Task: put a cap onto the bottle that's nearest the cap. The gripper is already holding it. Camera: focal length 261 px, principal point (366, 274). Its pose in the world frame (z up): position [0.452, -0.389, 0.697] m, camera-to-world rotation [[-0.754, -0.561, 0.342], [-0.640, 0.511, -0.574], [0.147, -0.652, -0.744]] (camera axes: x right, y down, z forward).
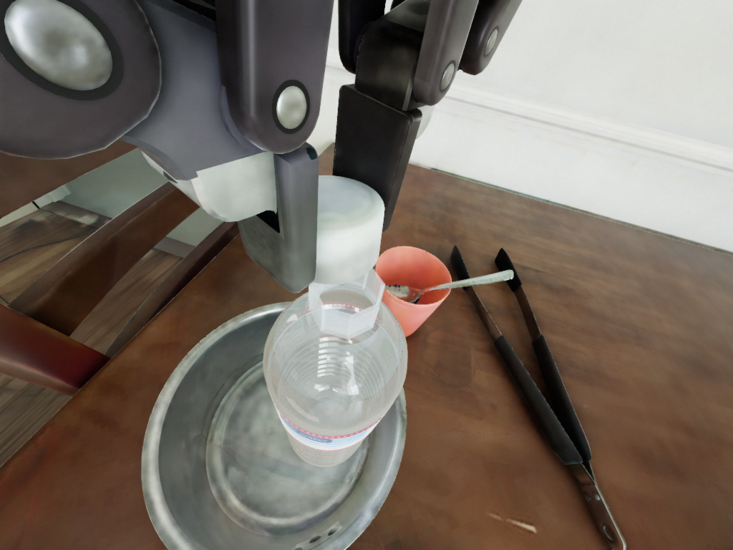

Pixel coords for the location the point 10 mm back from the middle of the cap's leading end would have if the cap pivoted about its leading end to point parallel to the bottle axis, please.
(331, 222)
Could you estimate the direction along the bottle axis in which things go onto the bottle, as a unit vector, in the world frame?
[0.00, 0.00, -1.00]
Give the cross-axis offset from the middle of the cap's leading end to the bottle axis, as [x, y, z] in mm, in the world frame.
[-9.0, 0.3, 0.0]
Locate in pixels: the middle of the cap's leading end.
(330, 248)
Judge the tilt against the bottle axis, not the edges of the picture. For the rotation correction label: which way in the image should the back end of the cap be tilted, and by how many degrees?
Right, 4°
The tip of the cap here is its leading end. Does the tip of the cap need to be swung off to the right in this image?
No.
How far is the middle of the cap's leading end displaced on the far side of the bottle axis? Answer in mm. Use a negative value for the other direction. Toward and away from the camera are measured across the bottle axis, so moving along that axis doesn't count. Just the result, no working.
6.0
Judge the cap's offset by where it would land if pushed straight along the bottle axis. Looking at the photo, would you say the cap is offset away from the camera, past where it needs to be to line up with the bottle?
Yes
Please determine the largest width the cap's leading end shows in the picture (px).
100
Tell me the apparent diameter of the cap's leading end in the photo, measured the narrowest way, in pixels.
64
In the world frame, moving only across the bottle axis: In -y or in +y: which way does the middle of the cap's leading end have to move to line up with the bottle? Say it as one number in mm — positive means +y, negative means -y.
0.3
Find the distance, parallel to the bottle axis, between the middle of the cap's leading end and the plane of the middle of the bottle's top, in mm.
9.6 mm
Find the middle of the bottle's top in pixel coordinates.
(348, 285)
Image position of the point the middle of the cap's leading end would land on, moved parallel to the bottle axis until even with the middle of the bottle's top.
(329, 269)
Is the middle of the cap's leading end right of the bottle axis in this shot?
No
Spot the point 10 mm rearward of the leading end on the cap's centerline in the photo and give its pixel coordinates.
(329, 220)
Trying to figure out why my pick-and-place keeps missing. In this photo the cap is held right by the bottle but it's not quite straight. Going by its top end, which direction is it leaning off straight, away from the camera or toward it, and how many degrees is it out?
Away from the camera, 3°
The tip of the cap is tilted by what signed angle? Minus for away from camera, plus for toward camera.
+3°
